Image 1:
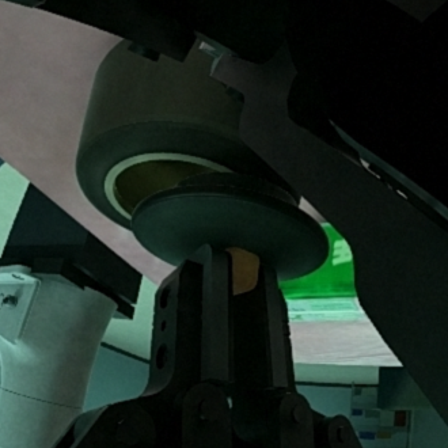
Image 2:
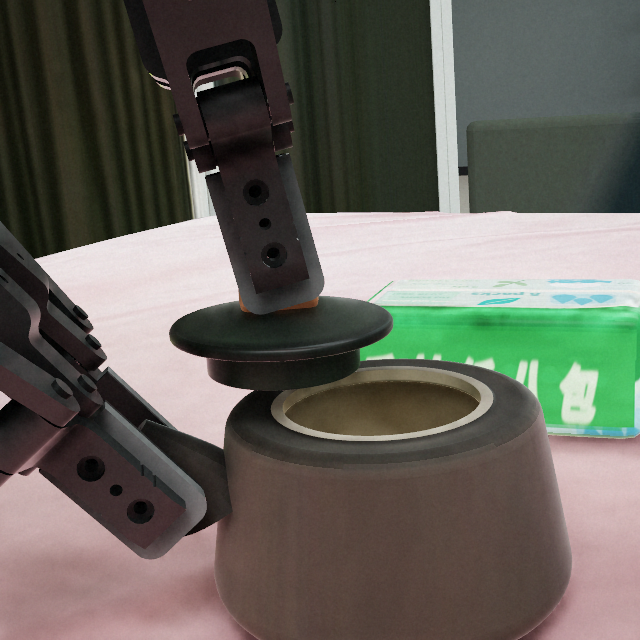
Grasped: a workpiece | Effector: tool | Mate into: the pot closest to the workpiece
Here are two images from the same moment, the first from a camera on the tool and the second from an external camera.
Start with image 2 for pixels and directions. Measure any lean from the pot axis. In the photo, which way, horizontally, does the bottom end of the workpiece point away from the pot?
Left
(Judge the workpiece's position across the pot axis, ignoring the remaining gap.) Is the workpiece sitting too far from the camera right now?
Yes
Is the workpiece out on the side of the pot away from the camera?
Yes
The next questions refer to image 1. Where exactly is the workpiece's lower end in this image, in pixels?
[234, 210]
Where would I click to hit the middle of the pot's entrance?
[182, 204]
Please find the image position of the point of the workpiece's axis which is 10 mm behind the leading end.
[229, 238]
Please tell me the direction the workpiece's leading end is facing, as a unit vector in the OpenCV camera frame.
[0.16, -0.93, 0.34]
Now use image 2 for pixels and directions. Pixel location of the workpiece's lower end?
[284, 366]
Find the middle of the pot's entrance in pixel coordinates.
[380, 399]
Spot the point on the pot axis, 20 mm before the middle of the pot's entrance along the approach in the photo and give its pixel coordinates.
[376, 328]
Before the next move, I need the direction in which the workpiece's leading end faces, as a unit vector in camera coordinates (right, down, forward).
[0.05, 0.97, 0.24]
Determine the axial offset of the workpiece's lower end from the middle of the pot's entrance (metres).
0.010 m
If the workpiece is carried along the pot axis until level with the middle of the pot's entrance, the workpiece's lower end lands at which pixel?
[287, 401]
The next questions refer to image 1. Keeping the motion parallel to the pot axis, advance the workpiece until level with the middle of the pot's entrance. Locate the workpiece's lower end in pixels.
[237, 184]
